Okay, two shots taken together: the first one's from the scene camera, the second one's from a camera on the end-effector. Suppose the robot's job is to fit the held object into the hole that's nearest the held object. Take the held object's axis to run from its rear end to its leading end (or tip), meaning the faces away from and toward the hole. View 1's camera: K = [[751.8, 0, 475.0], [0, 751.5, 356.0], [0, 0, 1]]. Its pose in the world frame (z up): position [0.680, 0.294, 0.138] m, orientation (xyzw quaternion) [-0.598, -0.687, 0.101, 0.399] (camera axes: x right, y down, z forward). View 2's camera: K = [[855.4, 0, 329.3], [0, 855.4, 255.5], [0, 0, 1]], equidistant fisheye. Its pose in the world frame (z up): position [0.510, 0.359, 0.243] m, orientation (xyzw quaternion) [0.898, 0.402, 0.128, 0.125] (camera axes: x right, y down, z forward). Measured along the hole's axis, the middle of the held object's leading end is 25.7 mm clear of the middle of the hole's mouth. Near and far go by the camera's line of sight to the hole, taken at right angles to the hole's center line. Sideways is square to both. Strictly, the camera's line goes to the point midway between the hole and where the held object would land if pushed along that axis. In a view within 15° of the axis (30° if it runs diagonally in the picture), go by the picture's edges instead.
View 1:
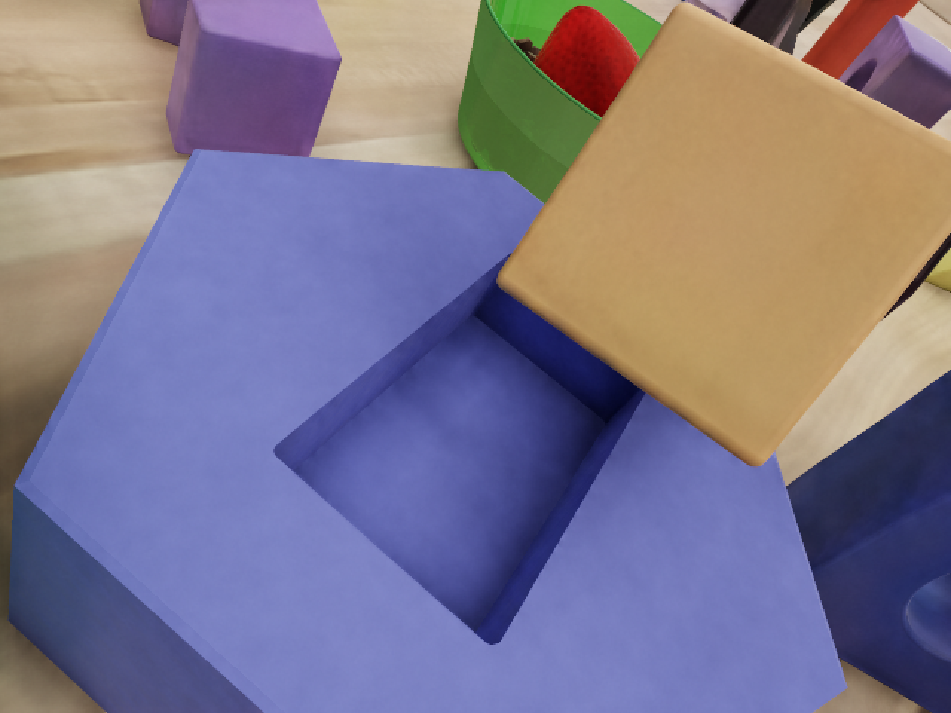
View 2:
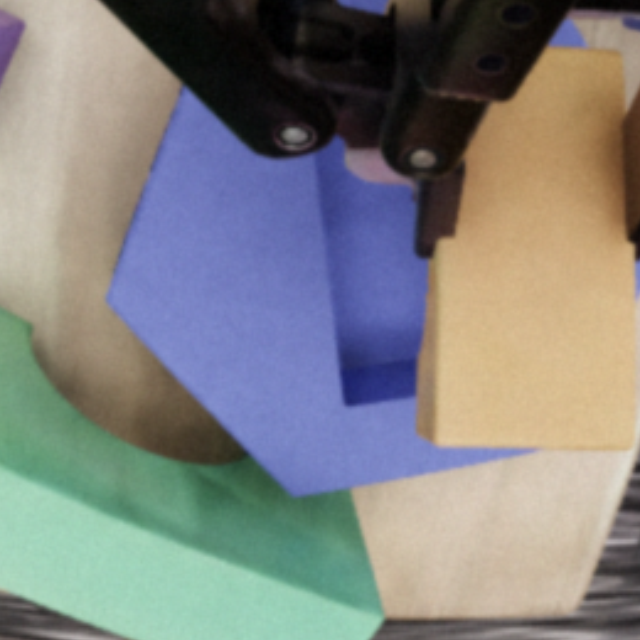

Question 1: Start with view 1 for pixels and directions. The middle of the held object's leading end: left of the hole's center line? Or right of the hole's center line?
Right
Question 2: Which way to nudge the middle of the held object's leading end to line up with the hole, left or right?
Left
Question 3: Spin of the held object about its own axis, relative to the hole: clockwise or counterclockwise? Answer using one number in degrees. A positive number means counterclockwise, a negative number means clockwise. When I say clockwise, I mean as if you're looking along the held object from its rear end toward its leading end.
-9
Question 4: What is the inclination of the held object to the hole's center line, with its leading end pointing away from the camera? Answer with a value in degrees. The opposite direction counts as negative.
-28
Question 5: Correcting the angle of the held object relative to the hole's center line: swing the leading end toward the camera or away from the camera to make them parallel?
Away
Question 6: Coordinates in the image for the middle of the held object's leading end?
x=659, y=363
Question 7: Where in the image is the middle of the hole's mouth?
x=505, y=402
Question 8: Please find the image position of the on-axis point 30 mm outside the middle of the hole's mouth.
x=591, y=293
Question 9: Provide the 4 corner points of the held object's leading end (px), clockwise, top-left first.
x=487, y=282, x=610, y=308, x=762, y=412, x=757, y=474
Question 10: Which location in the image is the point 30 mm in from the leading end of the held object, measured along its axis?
x=773, y=205
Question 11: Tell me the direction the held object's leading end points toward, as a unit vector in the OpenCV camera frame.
[-0.53, 0.82, 0.22]
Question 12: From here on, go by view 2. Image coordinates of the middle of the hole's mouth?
x=411, y=254
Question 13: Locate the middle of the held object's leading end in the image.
x=501, y=269
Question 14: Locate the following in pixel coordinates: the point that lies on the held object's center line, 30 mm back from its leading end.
x=527, y=250
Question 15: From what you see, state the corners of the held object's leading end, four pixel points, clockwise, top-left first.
x=418, y=105, x=576, y=111, x=580, y=438, x=415, y=438
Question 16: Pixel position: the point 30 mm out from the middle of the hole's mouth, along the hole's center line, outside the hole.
x=440, y=299
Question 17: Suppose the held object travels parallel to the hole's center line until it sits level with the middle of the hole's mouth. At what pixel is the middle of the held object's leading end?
x=469, y=235
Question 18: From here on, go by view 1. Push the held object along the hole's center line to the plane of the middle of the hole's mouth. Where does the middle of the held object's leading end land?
x=577, y=448
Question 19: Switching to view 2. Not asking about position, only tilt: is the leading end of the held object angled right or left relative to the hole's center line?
Right
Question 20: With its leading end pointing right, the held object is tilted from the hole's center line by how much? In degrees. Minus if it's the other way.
+8
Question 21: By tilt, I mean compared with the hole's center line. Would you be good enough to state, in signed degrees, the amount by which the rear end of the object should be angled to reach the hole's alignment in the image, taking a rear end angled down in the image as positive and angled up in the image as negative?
+27°
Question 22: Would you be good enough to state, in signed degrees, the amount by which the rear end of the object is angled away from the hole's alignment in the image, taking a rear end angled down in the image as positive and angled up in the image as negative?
-27°
